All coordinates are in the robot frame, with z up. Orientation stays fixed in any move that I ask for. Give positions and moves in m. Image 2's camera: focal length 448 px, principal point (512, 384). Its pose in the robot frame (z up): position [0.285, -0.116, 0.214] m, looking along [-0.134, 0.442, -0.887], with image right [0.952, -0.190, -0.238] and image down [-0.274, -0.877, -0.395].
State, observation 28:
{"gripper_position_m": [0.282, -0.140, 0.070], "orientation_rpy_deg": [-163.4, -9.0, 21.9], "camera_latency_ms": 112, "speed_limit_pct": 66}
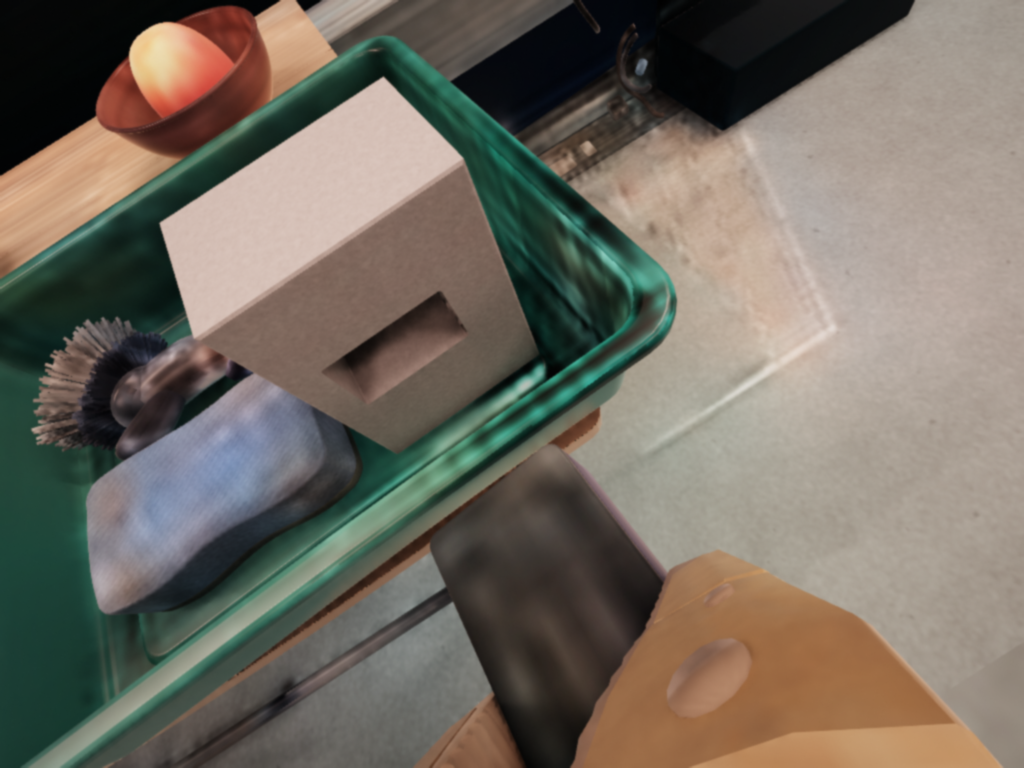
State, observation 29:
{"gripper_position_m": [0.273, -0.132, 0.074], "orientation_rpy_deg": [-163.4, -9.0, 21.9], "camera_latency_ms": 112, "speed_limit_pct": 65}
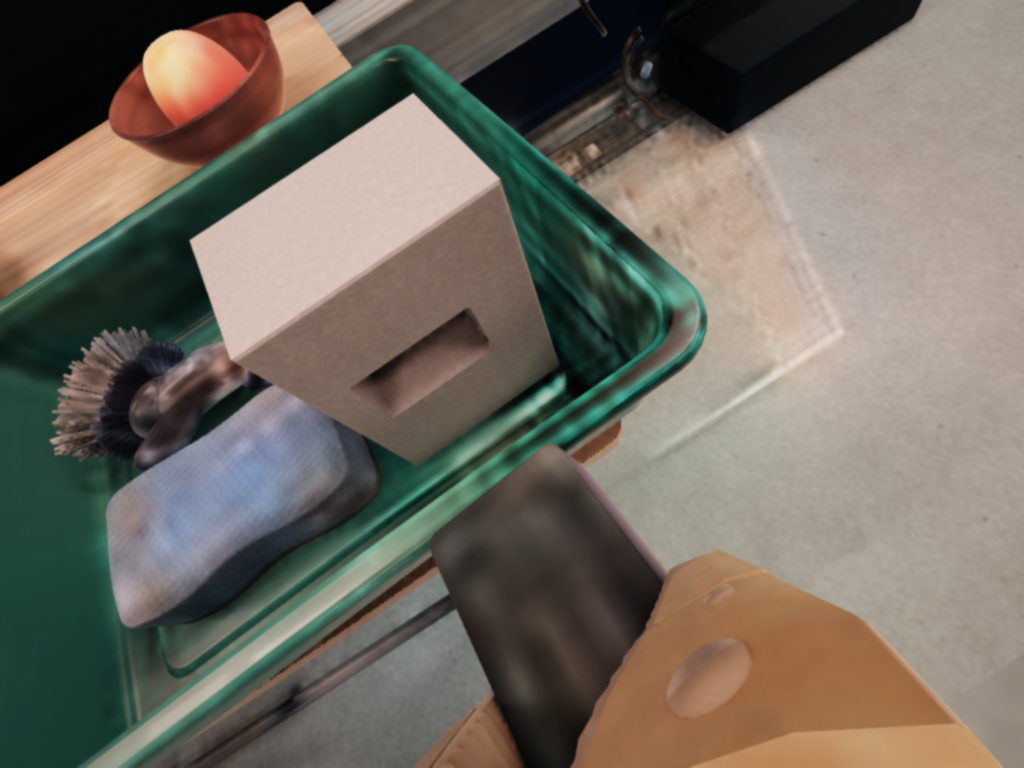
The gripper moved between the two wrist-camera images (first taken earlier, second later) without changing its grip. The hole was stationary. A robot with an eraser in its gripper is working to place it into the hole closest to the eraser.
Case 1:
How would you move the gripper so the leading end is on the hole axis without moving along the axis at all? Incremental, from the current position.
[0.001, 0.000, 0.002]
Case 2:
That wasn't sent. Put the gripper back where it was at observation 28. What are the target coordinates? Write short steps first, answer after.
Now at [0.273, -0.132, 0.074]
Move by [0.009, -0.008, -0.004]
x: 0.273 + 0.009 = 0.282
y: -0.132 - 0.008 = -0.140
z: 0.074 - 0.004 = 0.070
Final answer: [0.282, -0.140, 0.070]
